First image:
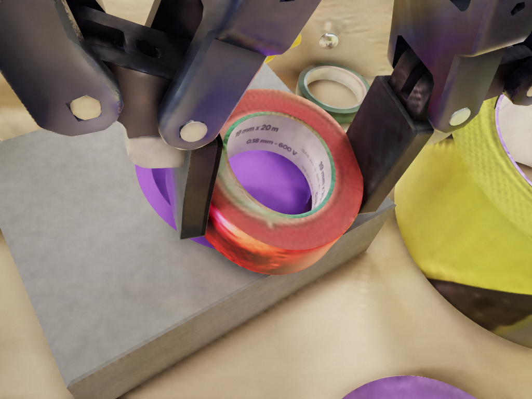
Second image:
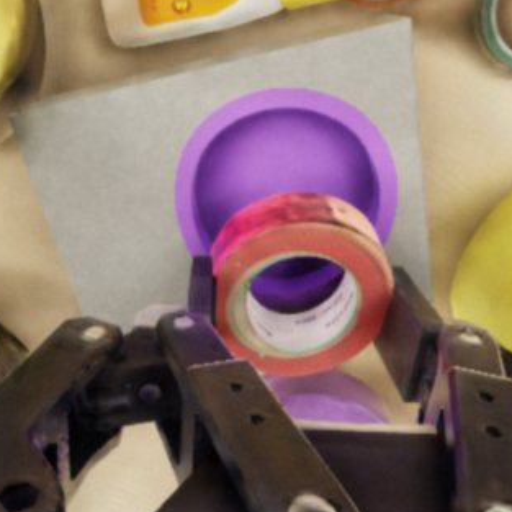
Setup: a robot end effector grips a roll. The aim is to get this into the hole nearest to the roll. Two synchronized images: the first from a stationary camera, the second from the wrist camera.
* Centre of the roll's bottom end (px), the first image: (265, 194)
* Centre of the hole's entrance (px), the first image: (233, 164)
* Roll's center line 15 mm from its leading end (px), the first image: (279, 168)
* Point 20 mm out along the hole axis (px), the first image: (239, 121)
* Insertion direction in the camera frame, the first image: [-0.15, 0.58, 0.80]
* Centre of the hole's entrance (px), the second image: (282, 208)
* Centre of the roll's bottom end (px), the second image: (293, 271)
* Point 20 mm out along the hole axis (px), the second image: (285, 233)
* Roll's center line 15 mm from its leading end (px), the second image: (299, 301)
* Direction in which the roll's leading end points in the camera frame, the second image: [0.00, -0.58, 0.81]
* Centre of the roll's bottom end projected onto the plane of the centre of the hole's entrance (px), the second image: (292, 263)
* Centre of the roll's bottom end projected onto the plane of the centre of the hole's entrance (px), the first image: (263, 203)

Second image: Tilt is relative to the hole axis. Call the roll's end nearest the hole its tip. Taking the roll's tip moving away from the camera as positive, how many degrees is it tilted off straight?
-9°

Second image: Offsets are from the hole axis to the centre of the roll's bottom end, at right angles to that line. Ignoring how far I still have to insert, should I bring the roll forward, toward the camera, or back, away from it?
I should bring it forward.

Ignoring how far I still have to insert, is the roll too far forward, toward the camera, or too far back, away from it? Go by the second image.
It's too far back.

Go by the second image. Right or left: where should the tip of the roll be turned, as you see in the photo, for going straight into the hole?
right

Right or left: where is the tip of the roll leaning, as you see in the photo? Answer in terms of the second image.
left

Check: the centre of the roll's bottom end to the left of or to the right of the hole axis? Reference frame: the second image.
Right

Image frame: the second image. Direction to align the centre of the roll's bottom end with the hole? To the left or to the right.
Left
